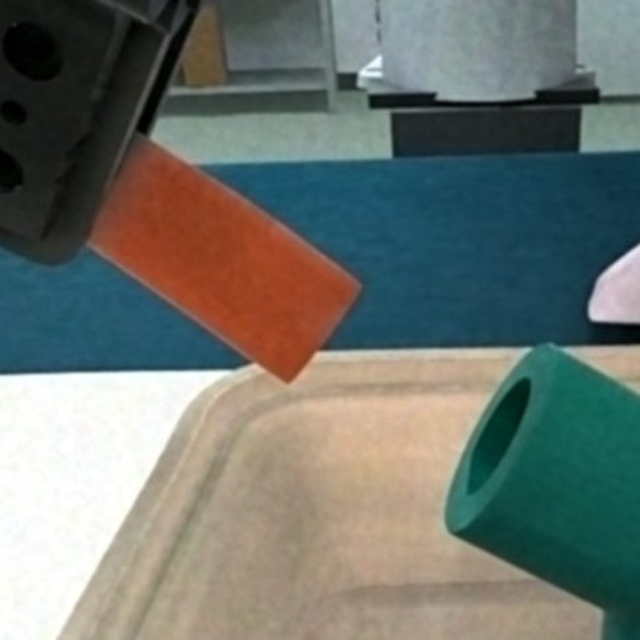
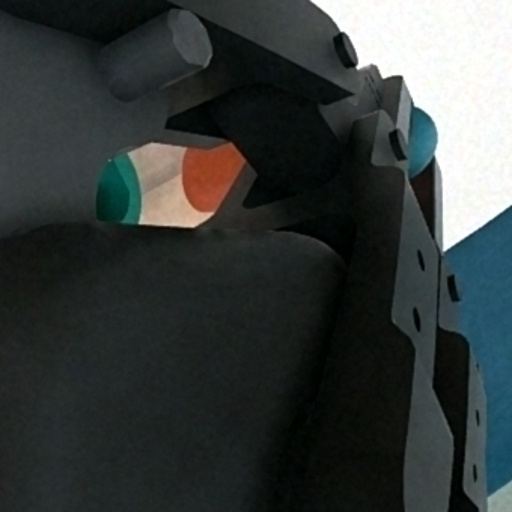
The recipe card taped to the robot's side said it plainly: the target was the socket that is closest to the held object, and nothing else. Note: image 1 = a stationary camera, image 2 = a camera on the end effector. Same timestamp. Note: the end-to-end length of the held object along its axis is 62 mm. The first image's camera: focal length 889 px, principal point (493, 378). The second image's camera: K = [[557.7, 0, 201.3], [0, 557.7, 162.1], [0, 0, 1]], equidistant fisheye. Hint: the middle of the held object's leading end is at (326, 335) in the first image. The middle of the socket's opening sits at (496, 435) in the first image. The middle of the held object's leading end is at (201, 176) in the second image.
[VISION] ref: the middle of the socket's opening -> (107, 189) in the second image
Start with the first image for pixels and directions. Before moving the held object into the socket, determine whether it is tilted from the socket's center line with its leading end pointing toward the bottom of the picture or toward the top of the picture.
down
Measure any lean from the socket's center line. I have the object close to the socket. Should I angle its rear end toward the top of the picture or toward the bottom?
Bottom
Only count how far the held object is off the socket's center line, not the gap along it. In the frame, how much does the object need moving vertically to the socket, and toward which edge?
1.4 mm, toward the bottom edge
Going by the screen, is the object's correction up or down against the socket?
The correction is down on the screen.
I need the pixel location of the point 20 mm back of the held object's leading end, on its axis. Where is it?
(214, 258)
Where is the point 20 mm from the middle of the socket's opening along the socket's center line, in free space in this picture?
(386, 377)
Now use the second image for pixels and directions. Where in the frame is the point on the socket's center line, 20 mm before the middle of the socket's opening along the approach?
(164, 177)
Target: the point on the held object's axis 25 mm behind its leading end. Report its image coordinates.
(288, 166)
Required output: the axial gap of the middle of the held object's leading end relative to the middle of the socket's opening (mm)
31.0
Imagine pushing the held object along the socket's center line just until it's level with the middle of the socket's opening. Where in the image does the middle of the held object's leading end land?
(108, 195)
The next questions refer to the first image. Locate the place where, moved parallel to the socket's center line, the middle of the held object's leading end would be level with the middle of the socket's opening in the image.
(499, 427)
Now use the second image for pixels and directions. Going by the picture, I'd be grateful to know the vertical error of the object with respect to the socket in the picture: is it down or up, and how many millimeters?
Down, 1.7 mm
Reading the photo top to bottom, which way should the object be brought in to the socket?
Toward the top
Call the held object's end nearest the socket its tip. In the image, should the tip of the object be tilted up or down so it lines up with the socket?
down
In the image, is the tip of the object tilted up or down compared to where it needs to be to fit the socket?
up
